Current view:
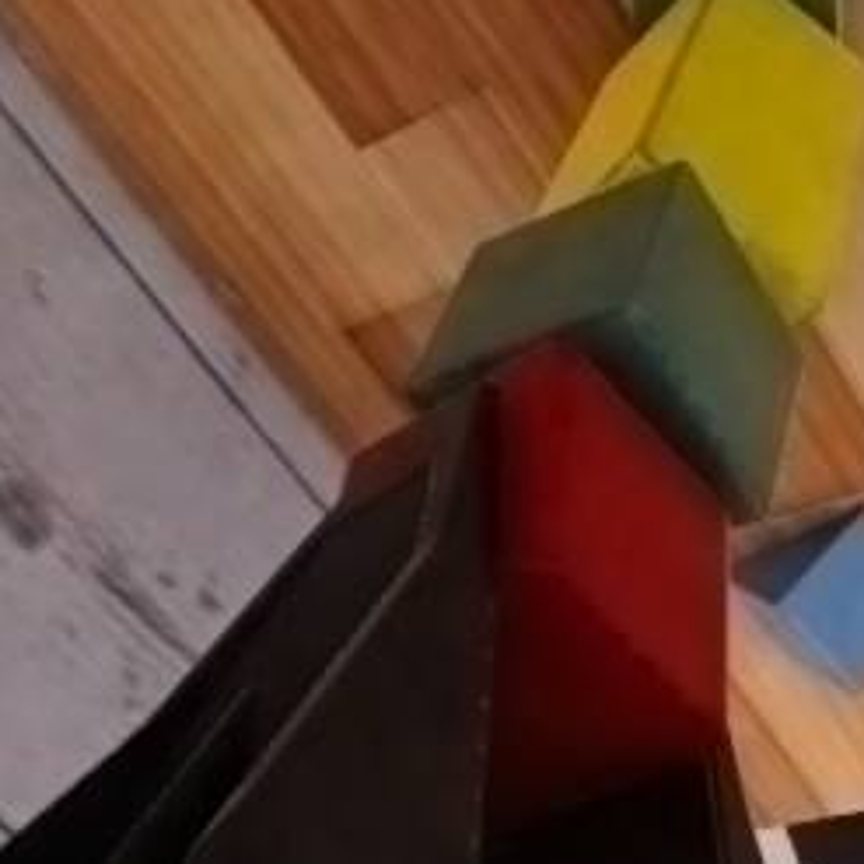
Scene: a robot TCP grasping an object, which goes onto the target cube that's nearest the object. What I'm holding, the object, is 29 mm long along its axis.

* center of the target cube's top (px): (582, 456)
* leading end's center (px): (538, 489)
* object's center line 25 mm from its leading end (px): (515, 678)
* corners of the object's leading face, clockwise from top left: (335, 460), (563, 329), (739, 519), (516, 625)
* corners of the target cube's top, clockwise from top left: (391, 391), (629, 299), (774, 522), (541, 589)
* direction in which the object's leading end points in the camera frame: [0.10, -0.72, 0.69]
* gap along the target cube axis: 5.0 mm
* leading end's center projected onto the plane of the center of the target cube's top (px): (550, 458)
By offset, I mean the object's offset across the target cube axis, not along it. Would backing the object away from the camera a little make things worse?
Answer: Yes
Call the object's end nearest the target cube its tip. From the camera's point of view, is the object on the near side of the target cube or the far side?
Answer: The far side.
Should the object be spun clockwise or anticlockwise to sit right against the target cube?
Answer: clockwise
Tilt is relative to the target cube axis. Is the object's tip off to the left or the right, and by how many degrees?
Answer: The left, 10°
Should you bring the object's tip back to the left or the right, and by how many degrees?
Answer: The right, 10°
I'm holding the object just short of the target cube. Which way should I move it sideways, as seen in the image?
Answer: Right.
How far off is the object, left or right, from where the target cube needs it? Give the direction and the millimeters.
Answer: 2.9 mm left
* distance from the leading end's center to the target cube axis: 3.5 mm
